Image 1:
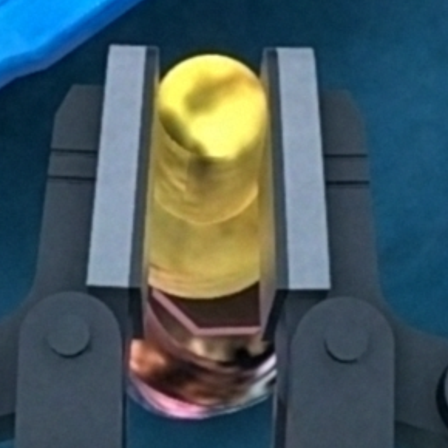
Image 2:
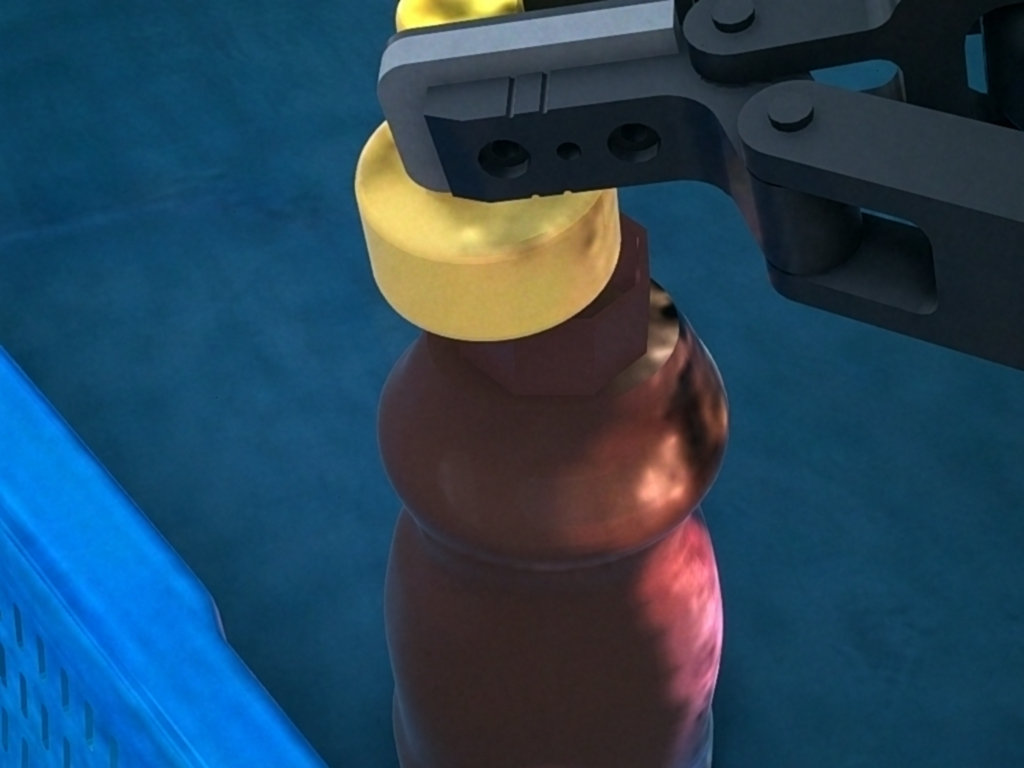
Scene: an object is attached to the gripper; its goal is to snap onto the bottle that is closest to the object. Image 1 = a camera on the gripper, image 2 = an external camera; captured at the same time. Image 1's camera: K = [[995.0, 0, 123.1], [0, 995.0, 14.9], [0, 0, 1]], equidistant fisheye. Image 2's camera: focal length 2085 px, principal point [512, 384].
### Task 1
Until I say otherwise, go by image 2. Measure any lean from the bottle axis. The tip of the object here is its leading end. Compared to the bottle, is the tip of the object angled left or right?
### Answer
Right.
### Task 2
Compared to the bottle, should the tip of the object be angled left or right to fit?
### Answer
Left.
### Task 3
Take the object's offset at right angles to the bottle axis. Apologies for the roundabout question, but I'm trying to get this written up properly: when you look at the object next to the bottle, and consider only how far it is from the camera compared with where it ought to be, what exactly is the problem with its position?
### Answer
It's too close to the camera
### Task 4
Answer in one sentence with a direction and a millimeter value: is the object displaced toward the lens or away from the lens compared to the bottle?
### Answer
It is displaced 5.2 mm toward the lens.
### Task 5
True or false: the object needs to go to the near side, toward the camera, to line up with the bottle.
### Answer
False
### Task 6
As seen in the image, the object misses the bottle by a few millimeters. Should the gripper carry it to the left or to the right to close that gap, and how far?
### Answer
To the right, 8.3 mm
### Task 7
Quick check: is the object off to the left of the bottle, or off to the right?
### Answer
It's off to the left.
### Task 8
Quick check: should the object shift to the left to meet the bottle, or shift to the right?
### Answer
It should shift to the right.
